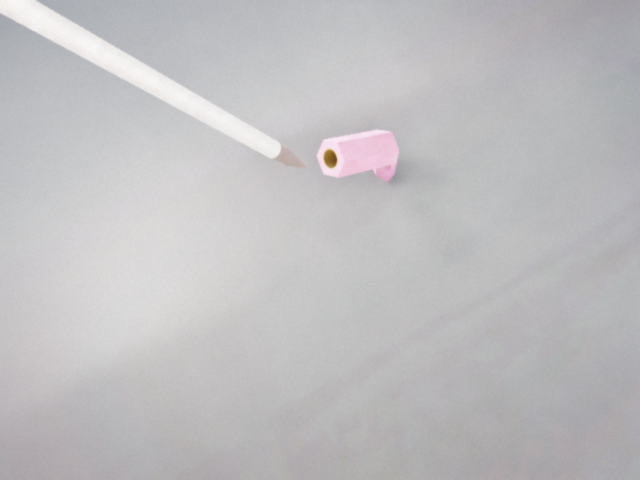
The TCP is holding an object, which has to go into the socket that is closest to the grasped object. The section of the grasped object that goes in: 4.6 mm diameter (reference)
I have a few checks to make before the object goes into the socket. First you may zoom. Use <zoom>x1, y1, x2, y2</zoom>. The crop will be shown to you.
<zoom>200, 120, 350, 270</zoom>
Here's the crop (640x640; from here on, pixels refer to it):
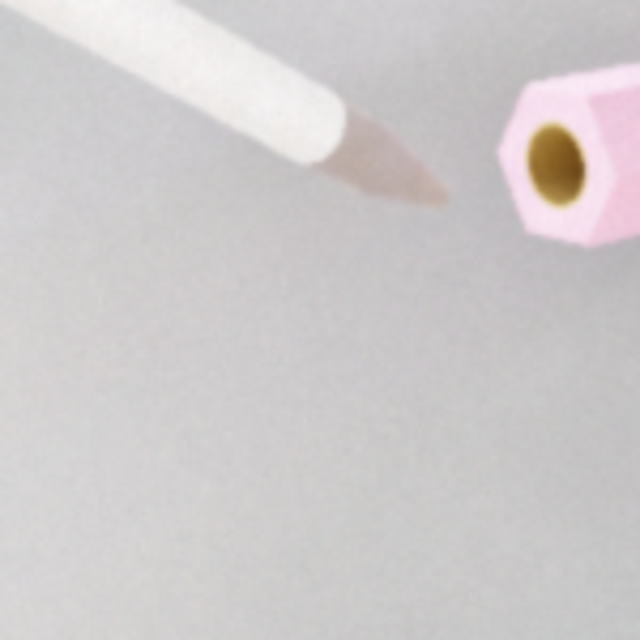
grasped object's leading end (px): (444, 199)
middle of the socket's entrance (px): (556, 165)
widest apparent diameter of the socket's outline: 81 px
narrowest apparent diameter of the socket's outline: 55 px
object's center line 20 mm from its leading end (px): (245, 88)
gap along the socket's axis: 11.5 mm
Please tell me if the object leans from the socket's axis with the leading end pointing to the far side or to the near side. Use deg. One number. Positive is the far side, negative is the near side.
16.9
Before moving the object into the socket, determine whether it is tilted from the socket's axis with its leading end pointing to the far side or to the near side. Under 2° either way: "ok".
far side
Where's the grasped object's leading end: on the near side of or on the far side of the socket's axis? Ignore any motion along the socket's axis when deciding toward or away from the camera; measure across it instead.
near side
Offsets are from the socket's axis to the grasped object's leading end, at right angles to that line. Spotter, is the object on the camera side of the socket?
Yes
